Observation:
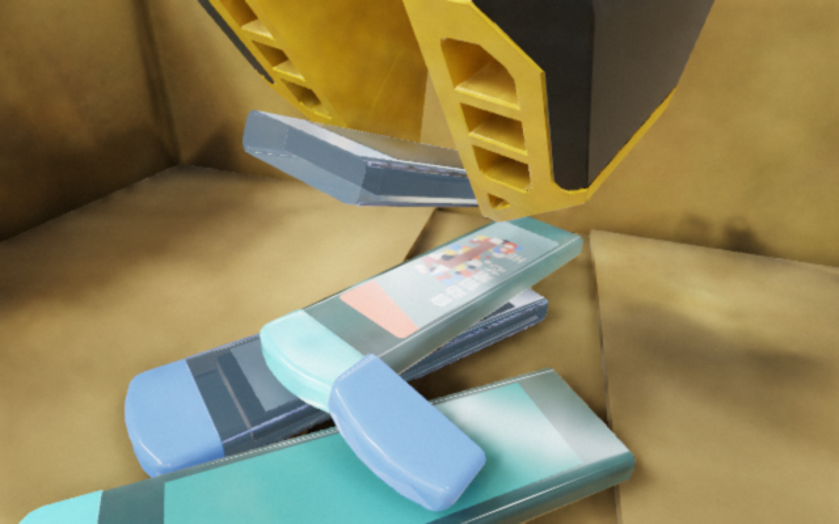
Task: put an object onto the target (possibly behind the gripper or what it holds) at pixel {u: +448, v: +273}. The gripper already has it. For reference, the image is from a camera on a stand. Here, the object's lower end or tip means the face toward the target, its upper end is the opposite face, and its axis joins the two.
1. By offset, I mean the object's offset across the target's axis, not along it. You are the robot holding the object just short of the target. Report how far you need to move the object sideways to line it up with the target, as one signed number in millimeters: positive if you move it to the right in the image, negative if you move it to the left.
+3.4 mm

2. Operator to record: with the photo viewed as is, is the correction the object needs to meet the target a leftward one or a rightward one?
Rightward

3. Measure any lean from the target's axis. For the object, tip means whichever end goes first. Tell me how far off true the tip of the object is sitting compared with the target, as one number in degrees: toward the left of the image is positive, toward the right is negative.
13°

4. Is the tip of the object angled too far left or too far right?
Too far left

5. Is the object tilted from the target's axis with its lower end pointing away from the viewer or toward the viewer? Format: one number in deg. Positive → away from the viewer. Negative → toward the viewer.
-12

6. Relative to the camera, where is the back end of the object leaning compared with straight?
Away from the camera

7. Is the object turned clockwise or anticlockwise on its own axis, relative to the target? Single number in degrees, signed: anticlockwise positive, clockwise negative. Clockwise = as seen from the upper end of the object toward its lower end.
4

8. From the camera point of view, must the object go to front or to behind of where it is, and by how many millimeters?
To behind, 5.4 mm
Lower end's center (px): (444, 187)
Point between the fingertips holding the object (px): (448, 179)
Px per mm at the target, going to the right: 3.4
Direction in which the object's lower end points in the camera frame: [-0.30, 0.90, 0.31]
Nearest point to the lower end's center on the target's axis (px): (458, 181)
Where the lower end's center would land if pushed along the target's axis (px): (435, 282)
